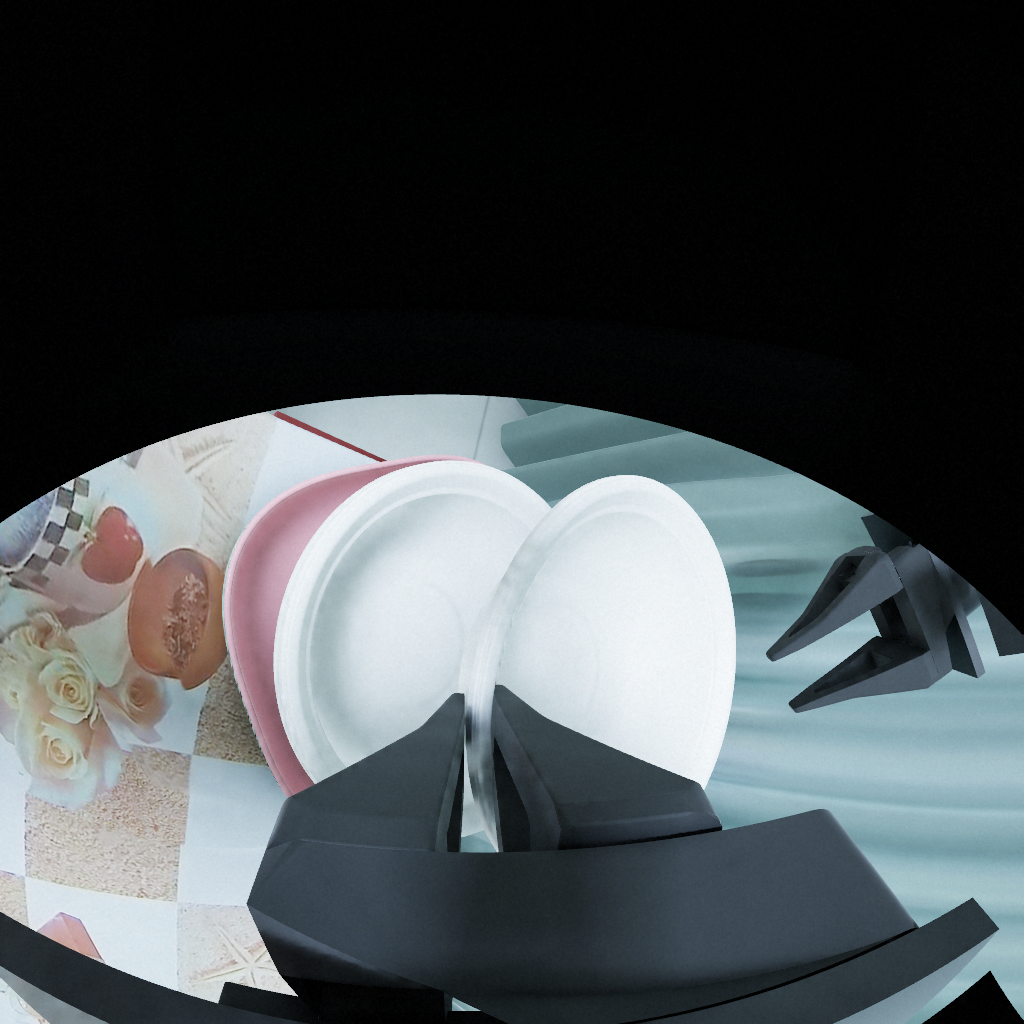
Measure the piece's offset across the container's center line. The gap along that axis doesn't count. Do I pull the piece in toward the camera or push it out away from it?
Pull it in toward the camera, 28.4 mm.
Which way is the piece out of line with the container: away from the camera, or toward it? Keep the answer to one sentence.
It is out of line away from the camera.
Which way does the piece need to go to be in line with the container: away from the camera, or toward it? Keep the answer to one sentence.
It needs to go toward the camera.
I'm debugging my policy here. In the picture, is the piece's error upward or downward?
Downward
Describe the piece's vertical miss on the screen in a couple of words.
Too far down
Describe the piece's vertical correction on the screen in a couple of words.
Move it up
